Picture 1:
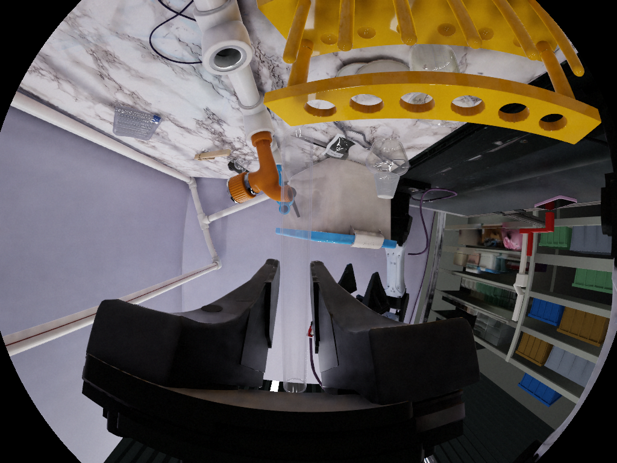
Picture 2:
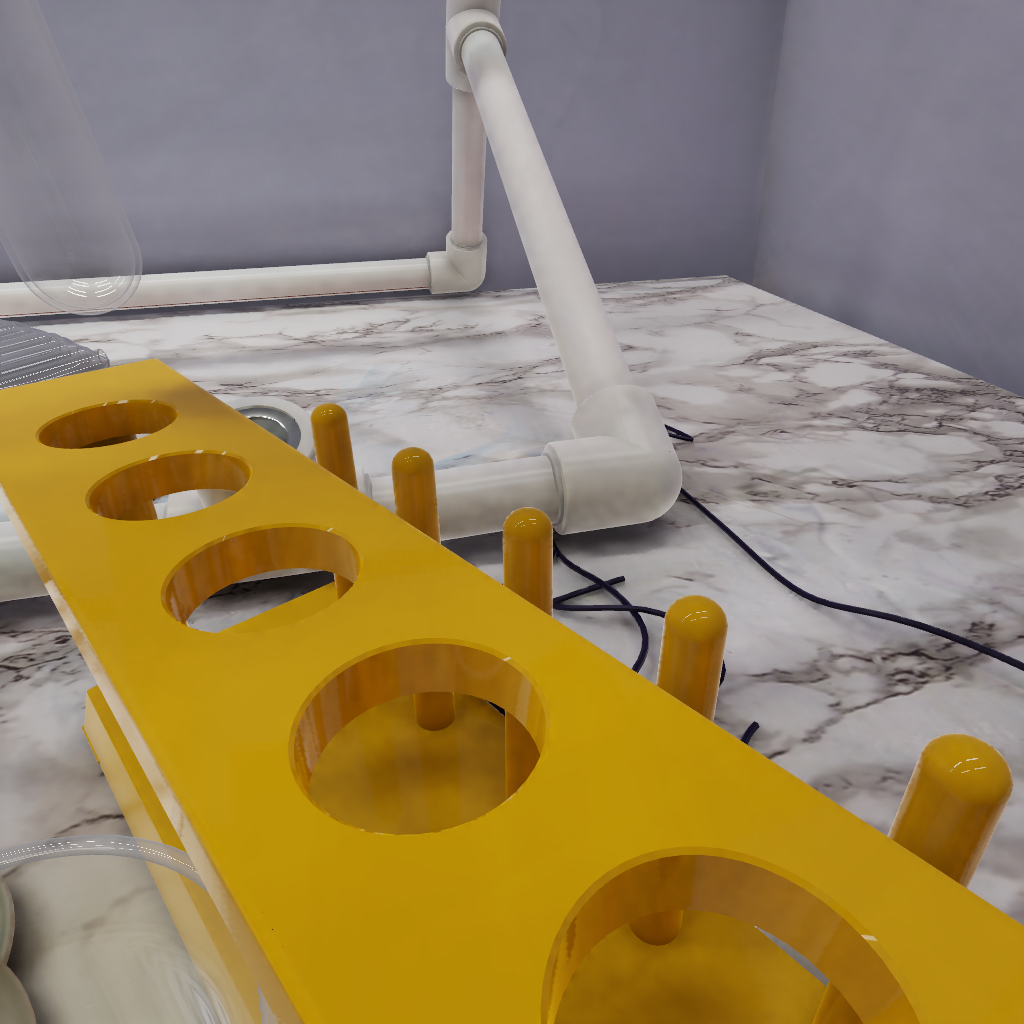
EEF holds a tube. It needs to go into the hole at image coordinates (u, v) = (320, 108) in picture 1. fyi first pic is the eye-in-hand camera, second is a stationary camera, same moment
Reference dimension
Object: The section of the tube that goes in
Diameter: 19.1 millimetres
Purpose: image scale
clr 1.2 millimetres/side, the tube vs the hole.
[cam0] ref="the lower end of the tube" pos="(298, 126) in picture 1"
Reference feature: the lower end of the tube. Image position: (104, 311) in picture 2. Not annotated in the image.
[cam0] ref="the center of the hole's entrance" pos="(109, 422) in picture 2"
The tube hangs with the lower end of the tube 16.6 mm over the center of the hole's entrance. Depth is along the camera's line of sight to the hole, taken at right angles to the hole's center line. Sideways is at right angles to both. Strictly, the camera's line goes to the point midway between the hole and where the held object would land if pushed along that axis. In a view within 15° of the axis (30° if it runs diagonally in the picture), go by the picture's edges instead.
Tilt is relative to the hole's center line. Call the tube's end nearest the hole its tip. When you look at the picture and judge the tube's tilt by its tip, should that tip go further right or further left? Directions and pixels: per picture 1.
The tip should go further right.
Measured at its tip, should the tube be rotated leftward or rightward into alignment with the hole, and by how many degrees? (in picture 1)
Rightward, 6°
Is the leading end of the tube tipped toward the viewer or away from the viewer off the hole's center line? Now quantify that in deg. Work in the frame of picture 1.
toward, 7 deg
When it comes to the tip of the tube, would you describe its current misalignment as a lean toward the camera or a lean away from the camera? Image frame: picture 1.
Toward
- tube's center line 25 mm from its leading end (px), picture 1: (297, 163)
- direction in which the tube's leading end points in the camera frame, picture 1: [0.03, -0.99, -0.12]
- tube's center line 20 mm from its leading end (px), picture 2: (49, 194)
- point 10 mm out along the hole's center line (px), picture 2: (92, 367)
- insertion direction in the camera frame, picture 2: [0.01, 0.87, 0.49]
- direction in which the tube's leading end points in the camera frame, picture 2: [0.11, 0.80, 0.59]
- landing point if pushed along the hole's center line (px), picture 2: (130, 398)
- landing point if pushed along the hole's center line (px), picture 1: (301, 106)
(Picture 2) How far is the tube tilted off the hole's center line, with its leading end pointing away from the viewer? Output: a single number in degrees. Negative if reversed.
3
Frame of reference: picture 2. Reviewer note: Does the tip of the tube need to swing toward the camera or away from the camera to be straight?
The tip needs to swing 3° toward the camera.
